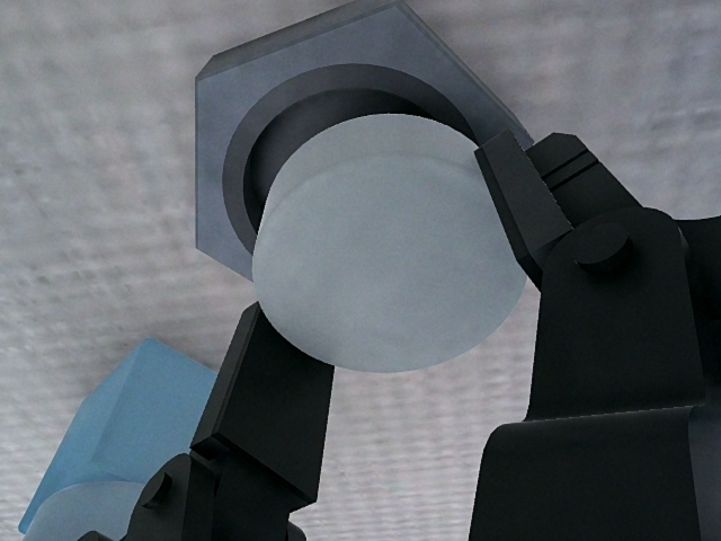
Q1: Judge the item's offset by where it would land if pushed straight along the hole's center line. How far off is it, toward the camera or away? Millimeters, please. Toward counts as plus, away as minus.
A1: +2 mm
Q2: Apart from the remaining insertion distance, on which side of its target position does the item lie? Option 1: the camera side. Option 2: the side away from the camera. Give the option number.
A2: 1
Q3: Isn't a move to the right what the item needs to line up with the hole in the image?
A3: No
